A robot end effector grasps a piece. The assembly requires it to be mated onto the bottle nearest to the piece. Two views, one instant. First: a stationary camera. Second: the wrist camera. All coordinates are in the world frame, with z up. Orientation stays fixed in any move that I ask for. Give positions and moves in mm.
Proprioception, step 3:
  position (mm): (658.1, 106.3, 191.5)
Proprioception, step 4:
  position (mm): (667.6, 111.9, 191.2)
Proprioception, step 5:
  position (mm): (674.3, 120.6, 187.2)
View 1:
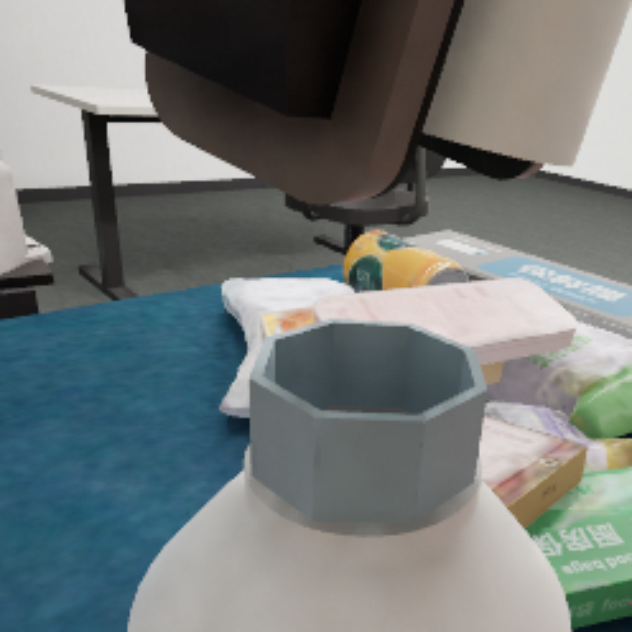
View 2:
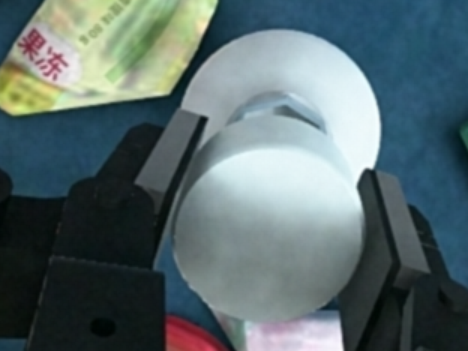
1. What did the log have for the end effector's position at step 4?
(667.6, 111.9, 191.2)
